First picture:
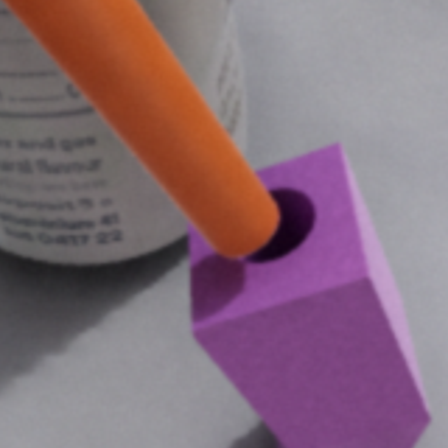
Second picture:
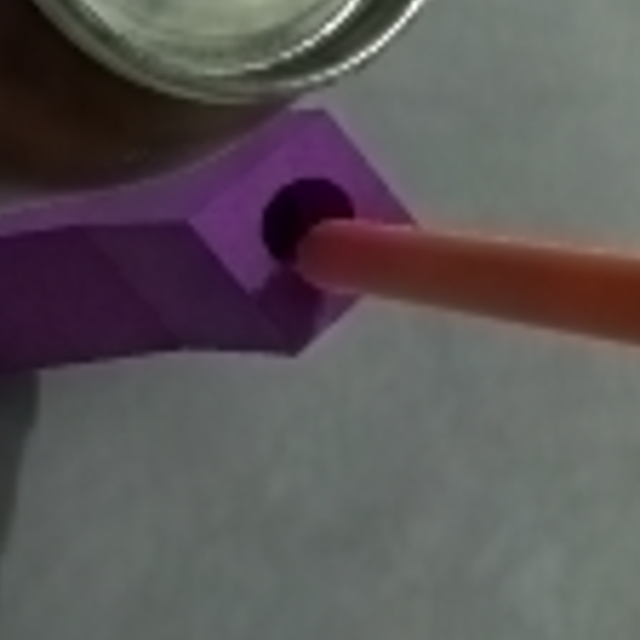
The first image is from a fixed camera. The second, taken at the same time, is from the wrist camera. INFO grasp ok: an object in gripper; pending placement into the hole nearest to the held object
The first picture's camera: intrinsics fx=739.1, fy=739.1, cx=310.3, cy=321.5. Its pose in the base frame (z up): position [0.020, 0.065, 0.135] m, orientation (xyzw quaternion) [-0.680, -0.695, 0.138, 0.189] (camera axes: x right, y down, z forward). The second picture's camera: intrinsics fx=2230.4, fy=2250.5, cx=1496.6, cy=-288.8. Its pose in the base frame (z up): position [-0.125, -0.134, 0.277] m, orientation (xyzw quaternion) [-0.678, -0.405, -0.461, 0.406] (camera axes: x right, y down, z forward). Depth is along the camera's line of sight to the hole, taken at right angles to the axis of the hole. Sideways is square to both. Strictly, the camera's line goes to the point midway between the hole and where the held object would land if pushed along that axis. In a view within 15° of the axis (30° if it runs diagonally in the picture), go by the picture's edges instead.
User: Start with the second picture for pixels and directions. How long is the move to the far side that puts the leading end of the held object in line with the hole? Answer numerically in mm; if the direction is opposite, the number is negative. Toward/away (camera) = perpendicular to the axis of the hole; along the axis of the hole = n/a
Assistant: -1.3
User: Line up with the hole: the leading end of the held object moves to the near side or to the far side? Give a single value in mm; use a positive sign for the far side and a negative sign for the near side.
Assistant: -1.3
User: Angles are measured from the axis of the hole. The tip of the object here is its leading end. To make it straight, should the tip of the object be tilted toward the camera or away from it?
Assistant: The tip should be tilted 5.0° toward the camera.
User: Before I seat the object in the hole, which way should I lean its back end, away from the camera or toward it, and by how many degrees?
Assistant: Away from the camera, by 5.0 degrees.
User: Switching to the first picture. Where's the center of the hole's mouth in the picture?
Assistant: (269, 224)
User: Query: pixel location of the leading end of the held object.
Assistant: (245, 227)
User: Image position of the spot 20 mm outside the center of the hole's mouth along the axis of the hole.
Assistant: (189, 79)
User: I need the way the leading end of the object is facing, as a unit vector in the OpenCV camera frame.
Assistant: [0.41, 0.53, 0.75]
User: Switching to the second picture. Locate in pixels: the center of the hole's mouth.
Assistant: (308, 222)
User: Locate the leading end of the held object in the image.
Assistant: (332, 253)
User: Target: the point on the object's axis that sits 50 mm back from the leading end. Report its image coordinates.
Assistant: (503, 280)
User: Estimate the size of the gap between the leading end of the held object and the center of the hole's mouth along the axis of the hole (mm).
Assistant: 4.0 mm
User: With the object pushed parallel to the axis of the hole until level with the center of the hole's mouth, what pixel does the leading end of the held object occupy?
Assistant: (317, 253)
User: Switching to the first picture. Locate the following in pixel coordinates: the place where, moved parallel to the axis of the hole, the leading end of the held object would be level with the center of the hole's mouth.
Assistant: (260, 251)
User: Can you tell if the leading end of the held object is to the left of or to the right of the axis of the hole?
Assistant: left
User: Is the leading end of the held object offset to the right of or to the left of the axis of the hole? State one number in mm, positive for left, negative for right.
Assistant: 2.4
